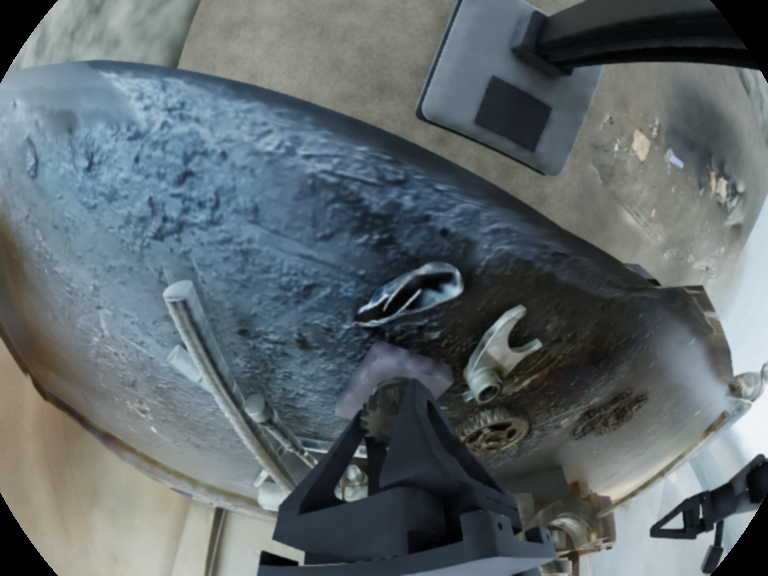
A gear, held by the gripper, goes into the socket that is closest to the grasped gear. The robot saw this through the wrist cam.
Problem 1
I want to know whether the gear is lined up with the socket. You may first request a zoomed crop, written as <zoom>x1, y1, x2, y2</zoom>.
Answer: <zoom>340, 330, 460, 450</zoom>
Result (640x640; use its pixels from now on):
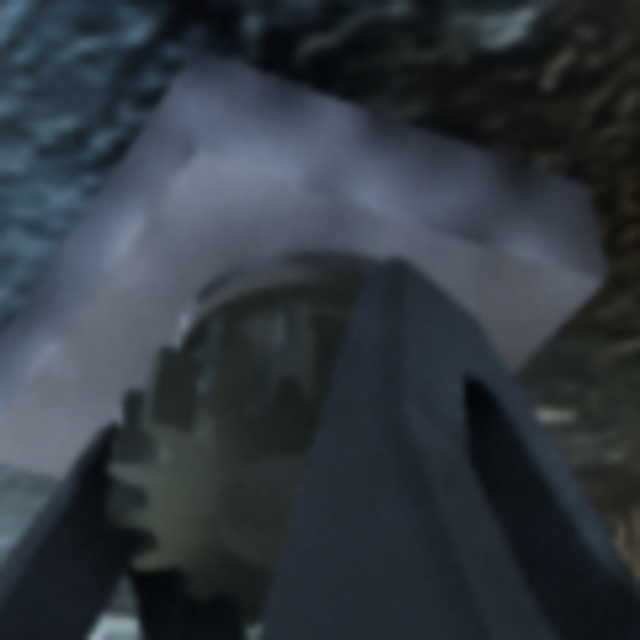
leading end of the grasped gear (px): [311, 369]
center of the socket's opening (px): [313, 336]
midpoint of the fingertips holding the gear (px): [282, 374]
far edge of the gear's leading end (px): [314, 464]
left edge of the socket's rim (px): [179, 341]
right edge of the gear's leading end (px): [450, 367]
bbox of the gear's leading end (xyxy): [173, 264, 450, 463]
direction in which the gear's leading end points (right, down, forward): [0.08, -0.37, 0.93]
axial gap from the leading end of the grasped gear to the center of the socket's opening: 10 mm
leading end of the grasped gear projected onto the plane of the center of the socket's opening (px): [308, 300]
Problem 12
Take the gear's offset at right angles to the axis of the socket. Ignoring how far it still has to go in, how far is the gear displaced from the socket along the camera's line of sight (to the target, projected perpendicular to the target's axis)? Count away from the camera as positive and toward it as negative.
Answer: -7 mm
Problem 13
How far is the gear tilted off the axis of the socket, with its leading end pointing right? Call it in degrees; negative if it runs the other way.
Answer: 4
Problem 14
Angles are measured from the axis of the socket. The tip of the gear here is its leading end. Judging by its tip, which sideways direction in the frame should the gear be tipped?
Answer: Left
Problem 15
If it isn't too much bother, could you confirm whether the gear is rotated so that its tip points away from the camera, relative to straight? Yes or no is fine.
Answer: Yes
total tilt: 12 degrees
